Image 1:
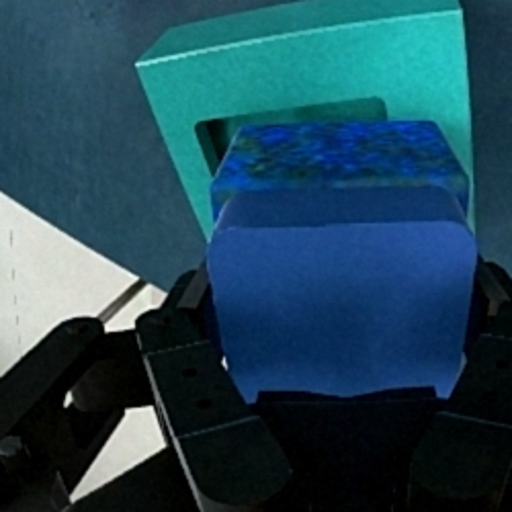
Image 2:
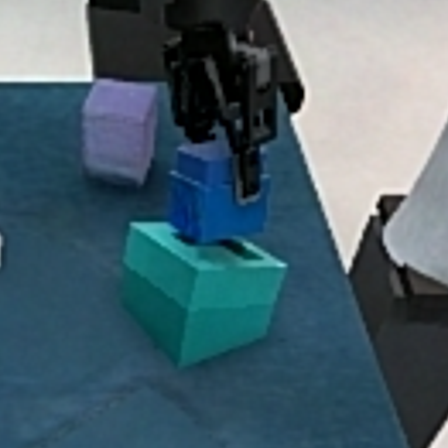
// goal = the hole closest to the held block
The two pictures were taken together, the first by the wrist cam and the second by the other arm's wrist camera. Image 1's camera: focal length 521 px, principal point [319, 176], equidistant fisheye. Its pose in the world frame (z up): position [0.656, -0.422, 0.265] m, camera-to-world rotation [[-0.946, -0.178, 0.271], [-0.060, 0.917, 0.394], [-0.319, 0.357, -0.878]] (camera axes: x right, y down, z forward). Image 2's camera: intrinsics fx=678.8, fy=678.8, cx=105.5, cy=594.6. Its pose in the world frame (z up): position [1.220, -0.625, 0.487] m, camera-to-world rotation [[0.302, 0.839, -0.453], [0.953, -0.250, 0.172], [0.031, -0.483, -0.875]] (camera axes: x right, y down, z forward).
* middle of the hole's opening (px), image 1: [304, 189]
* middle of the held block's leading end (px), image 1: [339, 213]
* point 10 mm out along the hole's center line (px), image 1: [301, 206]
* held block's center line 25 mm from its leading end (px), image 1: [341, 253]
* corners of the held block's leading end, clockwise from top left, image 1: [235, 125], [439, 119], [428, 287], [254, 291]
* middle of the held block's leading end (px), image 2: [215, 228]
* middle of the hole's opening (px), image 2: [218, 246]
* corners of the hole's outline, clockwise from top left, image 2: [168, 233], [223, 233], [267, 260], [212, 261]
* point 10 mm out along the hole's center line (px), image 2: [221, 234]
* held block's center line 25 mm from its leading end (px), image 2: [217, 196]
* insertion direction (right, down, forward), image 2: [-0.18, 0.71, 0.69]
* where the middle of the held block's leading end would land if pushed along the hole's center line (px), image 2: [212, 241]
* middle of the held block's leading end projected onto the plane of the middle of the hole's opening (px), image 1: [342, 192]
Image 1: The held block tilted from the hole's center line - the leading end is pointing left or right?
left
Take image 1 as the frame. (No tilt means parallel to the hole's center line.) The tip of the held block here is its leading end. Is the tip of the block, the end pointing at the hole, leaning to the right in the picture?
No
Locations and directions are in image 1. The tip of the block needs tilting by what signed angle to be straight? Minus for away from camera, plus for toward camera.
+12°
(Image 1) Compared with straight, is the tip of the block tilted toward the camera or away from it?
The tip is tilted 12° away from the camera.
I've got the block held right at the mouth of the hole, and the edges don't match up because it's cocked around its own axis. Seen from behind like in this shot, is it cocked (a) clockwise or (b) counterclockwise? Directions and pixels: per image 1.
a
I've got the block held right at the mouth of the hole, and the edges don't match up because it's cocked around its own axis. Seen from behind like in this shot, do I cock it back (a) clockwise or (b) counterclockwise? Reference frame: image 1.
b
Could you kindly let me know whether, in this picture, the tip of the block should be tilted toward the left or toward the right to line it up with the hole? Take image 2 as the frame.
The tip should be tilted toward the left.
